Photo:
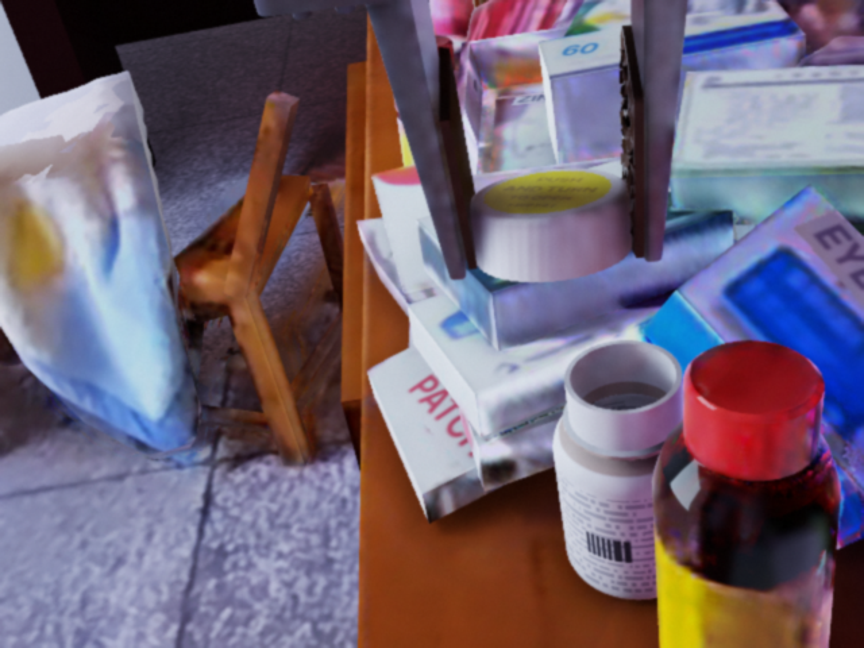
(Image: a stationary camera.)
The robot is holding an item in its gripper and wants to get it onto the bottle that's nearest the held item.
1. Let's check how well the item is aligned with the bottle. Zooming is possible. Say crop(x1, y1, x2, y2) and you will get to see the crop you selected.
crop(460, 130, 830, 500)
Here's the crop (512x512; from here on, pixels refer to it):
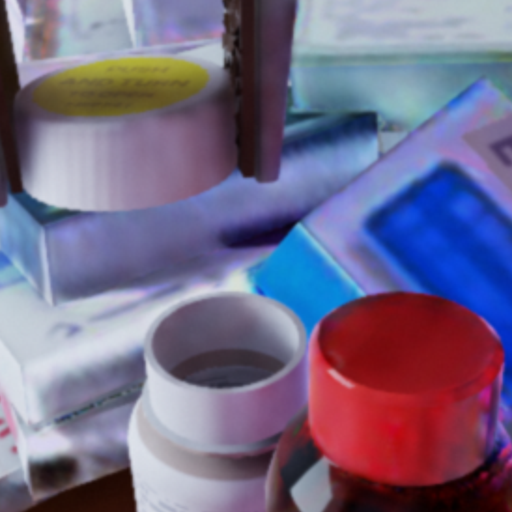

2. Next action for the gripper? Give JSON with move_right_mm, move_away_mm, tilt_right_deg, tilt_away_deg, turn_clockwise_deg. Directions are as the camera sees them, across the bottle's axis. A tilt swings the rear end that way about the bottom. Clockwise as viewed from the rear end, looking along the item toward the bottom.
{"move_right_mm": 14.1, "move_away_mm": 5.7, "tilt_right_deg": 0, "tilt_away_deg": -11, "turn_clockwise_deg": 0}
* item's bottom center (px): (128, 167)
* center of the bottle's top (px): (224, 340)
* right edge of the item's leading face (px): (238, 156)
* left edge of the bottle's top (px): (143, 347)
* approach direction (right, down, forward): [0.17, 0.80, 0.58]
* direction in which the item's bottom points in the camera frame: [0.14, 0.90, 0.42]
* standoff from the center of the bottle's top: 45 mm
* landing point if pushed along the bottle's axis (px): (152, 365)
